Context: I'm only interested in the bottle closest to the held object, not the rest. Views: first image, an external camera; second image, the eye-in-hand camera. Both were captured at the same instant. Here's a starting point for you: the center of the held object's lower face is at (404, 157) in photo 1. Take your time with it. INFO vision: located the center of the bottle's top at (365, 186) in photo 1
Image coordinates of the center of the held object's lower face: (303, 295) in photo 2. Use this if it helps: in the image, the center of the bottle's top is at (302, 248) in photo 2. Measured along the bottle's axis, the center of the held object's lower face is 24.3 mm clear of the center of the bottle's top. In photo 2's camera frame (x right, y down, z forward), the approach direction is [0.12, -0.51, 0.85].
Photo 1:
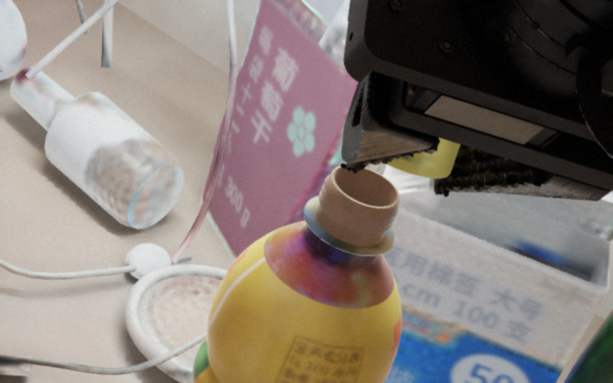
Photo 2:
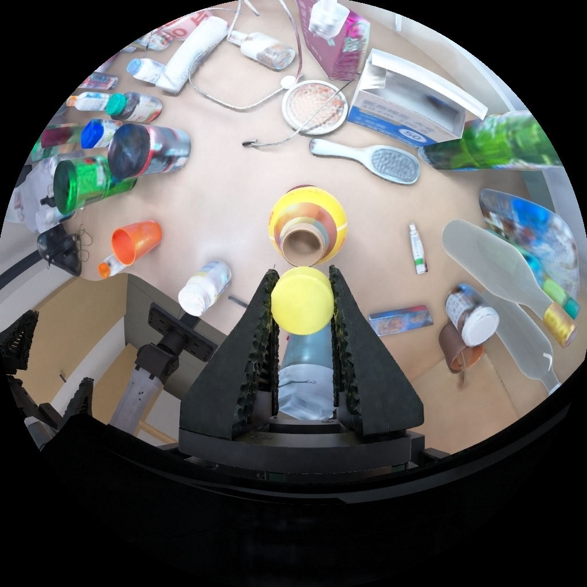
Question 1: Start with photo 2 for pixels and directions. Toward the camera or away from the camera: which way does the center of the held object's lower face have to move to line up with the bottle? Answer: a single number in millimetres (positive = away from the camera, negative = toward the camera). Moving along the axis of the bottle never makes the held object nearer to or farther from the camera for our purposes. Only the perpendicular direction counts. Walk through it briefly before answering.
Photo 2: leading end at (303, 295), bottle at (302, 248)
Photo 1: leading end at (404, 157), bottle at (365, 186)
Let g be the gap along the axis, d the offset away from photo 2's camera, and s the offset to the right in photo 2
s ≈ 5.8 mm
In photo 2 it looks 22.9 mm out along the axis: 0.33 g + 0.94 d - 0.07 s = 22.9
In photo 1 it looks 13.4 mm out along the axis: 0.87 g - 0.49 d + 0.06 s = 13.4
Solving: g = 24.2 mm, d = 16.3 mm
Final answer: -16.3
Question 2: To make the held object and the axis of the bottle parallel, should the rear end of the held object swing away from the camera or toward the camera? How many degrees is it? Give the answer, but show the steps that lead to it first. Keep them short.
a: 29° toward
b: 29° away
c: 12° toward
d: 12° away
Leading end at (303, 295)
10 mm back along its center line: (302, 302)
If it were straight, that would be at (302, 306)
The difference has a component of 3.7 px toward the camera
At about 1.73 px/mm, that's 3.7 / 1.73 = 2.1 mm
Its rear end leans asin(2.1 / 10) = 12° that way, so its leading end points away from the camera
Final answer: d
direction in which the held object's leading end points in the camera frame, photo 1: [-0.32, 0.89, 0.32]
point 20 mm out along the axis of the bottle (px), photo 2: (298, 261)
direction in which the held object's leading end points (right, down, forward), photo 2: [0.11, -0.32, 0.94]
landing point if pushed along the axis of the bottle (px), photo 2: (306, 274)
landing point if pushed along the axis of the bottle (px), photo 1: (377, 217)
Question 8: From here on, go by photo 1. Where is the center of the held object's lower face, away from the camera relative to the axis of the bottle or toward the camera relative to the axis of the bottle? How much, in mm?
toward, 15.3 mm
